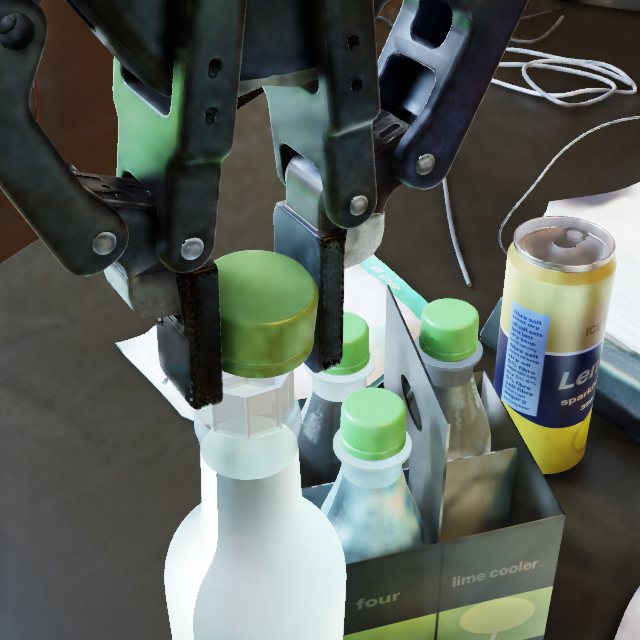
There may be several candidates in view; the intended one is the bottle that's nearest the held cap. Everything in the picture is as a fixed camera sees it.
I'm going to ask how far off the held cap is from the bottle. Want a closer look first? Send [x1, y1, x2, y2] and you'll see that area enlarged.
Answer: [160, 250, 350, 440]
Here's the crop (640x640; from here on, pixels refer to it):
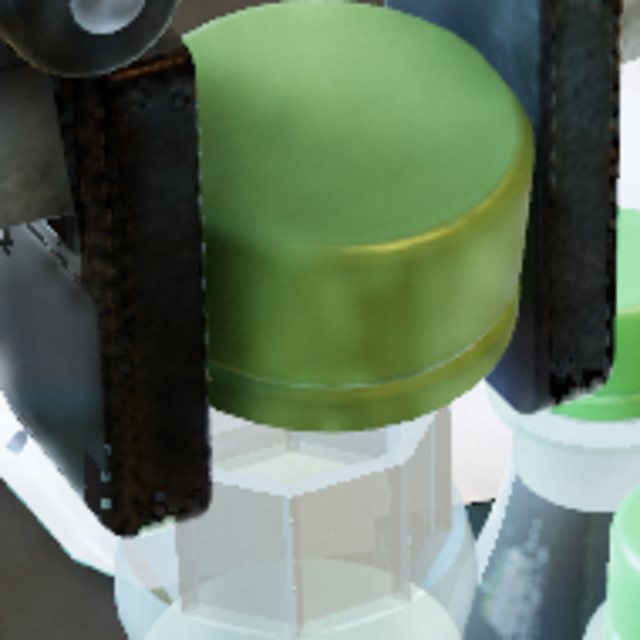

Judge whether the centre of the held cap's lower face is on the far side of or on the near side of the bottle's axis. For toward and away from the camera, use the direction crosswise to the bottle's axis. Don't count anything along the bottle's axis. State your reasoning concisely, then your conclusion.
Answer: Lower end at (319, 296), bottle at (287, 396)
Gap along the axis ≈ 5.5 mm
Pushed straight on, it lands at (322, 360)
Its miss has a component of 34.4 px to the far side
Scale that way ≈ 8.54 px/mm
Offset = 34.4 / 8.54 = 4.0 mm
So: Far side

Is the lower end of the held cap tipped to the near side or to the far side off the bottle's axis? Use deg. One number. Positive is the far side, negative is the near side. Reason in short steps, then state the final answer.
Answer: If it were straight, the held cap would be seen about 55° from end-on
It's seen about 48° from end-on
Its back end leans 55 - 48 = 7° to the near side, so its lower end points to the far side
So: 7

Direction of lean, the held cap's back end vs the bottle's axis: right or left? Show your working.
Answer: Lower end at (319, 296)
10 mm back along its center line: (327, 186)
If it were straight, that would be at (314, 175)
The difference has a component of 12.2 px right
At about 14.82 px/mm, that's 12.2 / 14.82 = 0.8 mm
Its back end leans asin(0.8 / 10) = 5° that way, so its lower end points left
So: Right

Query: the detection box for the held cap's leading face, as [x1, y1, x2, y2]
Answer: [119, 167, 516, 435]

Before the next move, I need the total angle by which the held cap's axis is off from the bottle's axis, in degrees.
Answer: 9 degrees
